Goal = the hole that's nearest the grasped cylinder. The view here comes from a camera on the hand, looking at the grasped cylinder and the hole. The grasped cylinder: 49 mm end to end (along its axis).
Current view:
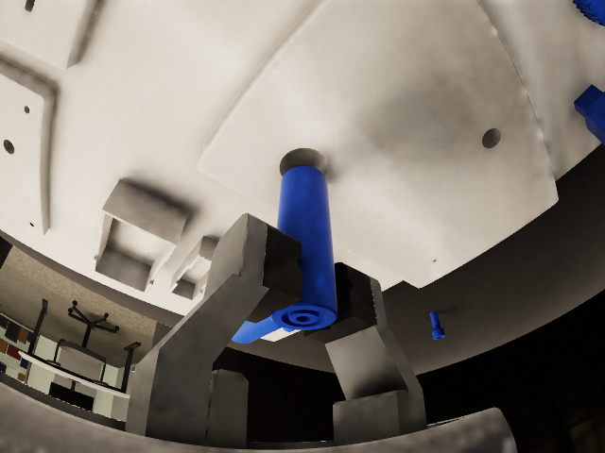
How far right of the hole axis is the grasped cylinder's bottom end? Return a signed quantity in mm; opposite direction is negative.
0
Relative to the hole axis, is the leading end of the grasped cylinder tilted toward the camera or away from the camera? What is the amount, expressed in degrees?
0°
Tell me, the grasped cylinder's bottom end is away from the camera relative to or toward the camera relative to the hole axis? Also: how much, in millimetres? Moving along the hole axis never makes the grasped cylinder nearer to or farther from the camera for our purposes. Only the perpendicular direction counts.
Away, 4 mm
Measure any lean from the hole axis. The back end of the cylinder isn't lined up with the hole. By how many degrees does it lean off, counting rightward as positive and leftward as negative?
-2°
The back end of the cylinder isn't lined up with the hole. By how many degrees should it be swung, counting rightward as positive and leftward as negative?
+2°
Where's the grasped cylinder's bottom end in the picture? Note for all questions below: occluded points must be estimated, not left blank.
(304, 183)
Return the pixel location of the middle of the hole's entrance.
(303, 168)
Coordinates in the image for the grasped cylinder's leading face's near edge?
(303, 165)
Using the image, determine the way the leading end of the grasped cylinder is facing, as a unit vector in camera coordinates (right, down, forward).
[0.01, -0.74, 0.67]
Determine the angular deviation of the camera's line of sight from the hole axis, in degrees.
36°
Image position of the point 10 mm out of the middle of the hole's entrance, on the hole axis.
(304, 186)
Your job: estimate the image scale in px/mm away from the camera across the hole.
2.3
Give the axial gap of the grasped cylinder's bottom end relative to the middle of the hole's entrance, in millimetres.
4 mm
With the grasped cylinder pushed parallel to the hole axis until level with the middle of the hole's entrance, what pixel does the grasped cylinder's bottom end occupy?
(303, 176)
